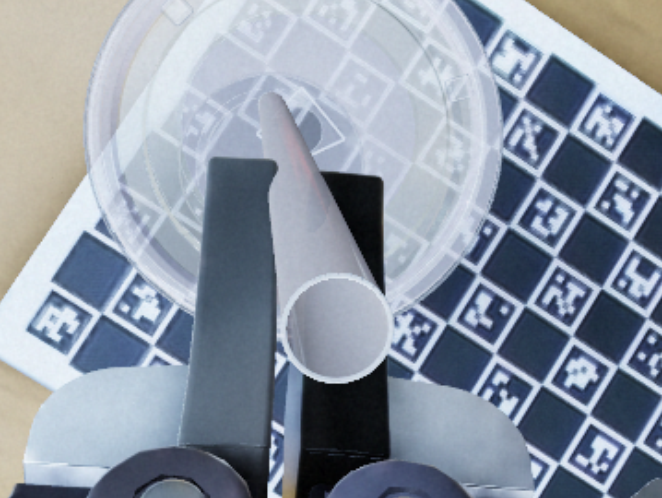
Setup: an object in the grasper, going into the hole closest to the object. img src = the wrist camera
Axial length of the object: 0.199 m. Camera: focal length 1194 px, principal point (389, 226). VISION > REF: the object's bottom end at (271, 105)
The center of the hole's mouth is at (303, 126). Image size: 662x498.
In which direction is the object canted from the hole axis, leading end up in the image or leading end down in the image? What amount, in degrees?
up, 10°
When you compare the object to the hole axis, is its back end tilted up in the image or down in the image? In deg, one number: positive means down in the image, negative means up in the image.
10
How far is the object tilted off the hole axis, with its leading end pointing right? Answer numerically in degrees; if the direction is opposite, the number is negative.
1
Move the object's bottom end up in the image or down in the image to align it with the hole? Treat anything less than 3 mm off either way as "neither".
neither
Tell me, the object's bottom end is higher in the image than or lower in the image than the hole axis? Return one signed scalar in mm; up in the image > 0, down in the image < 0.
1.9
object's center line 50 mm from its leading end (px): (276, 122)
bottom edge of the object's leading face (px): (271, 119)
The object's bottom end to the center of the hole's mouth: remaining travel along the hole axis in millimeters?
Hard to tell from nearly end-on: roughly 14 to 43 mm. A look from the side would help.
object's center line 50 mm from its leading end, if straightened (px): (279, 73)
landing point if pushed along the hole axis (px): (268, 118)
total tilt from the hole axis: 10°
